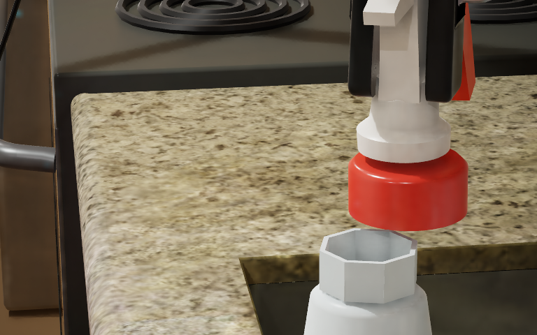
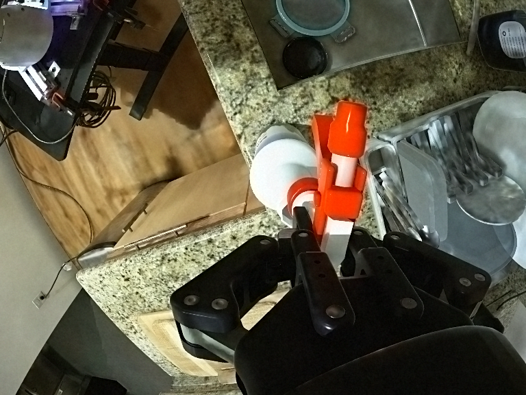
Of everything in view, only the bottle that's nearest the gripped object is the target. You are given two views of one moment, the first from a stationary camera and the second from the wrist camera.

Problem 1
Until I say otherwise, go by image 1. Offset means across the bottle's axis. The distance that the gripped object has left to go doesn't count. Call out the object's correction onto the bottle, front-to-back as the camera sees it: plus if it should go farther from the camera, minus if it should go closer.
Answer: -15 mm

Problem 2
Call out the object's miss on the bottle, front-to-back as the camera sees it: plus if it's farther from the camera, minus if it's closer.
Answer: +15 mm

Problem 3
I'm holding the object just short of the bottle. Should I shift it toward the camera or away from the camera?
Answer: I should shift it toward the camera.

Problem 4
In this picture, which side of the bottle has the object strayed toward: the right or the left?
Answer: It has strayed toward the right.
